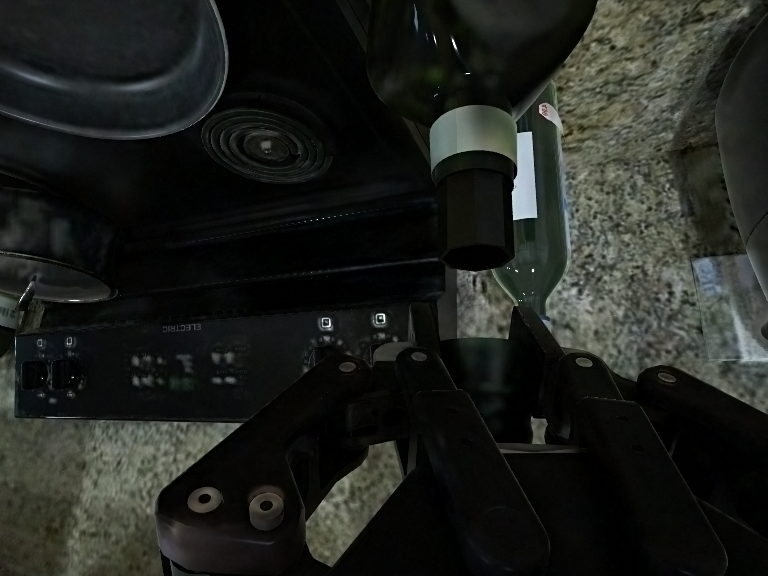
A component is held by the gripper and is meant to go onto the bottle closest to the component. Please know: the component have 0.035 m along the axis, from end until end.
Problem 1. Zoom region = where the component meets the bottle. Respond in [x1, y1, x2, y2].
[320, 200, 560, 440]
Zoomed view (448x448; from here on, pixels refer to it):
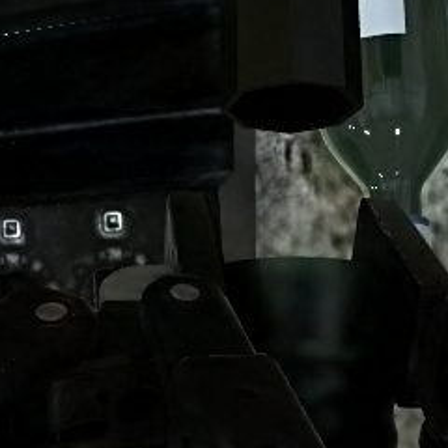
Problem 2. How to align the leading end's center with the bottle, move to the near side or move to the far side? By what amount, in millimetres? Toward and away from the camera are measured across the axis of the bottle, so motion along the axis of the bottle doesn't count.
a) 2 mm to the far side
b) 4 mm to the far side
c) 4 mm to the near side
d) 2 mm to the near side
d
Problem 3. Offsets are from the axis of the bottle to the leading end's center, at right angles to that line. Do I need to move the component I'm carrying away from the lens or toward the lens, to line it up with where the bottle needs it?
I need to move it toward the lens.
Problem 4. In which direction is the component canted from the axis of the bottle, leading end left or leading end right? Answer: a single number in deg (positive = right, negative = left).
0
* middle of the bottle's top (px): [290, 108]
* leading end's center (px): [294, 275]
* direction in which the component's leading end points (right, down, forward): [0.03, -0.95, 0.32]
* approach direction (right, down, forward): [0.04, -0.95, 0.32]
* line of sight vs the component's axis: 79°
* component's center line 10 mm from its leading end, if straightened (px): [295, 334]
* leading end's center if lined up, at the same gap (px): [293, 273]
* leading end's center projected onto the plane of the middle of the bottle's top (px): [290, 112]
